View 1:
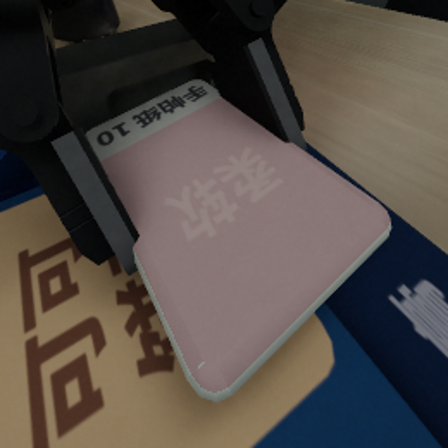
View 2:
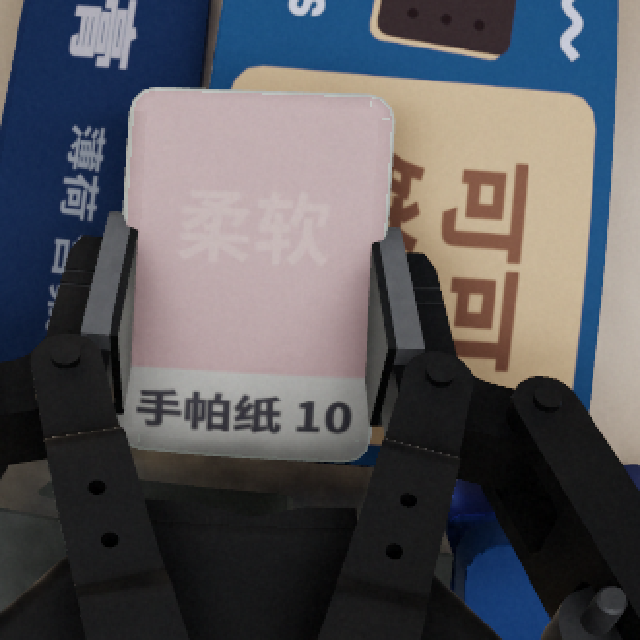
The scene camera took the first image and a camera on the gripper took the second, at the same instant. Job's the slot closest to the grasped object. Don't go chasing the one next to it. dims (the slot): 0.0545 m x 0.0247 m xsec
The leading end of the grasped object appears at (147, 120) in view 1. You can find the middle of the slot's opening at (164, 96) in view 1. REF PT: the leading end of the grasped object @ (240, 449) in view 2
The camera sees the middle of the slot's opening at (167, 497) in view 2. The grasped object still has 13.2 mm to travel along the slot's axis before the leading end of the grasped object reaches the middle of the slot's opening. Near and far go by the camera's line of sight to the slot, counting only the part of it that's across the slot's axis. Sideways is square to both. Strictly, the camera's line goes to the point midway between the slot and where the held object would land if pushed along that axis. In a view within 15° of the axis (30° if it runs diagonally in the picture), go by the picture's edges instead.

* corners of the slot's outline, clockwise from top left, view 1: (104, 92), (213, 56), (209, 98), (114, 136)
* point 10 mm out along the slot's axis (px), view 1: (176, 107)
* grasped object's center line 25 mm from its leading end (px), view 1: (180, 161)
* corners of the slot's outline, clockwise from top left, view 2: (30, 495), (65, 469), (295, 494), (287, 526)
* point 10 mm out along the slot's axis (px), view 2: (169, 454)
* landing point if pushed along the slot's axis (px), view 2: (236, 508)
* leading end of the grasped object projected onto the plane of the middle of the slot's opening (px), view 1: (133, 103)
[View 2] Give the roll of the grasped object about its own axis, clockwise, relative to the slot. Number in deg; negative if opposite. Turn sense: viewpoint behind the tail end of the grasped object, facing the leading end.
-7
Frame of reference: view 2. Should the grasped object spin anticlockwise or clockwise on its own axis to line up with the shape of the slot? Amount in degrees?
clockwise, 7 deg
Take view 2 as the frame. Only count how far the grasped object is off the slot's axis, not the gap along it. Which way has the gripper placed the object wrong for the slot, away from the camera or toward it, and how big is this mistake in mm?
Toward the camera, 4 mm.
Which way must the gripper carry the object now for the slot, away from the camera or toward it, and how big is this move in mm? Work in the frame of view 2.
Away from the camera, 4 mm.
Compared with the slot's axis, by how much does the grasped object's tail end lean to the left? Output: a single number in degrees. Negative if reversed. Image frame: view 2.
0
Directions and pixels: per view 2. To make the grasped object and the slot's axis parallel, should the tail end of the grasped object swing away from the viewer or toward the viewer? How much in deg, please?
toward, 1 deg
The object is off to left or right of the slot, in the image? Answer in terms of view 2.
Right
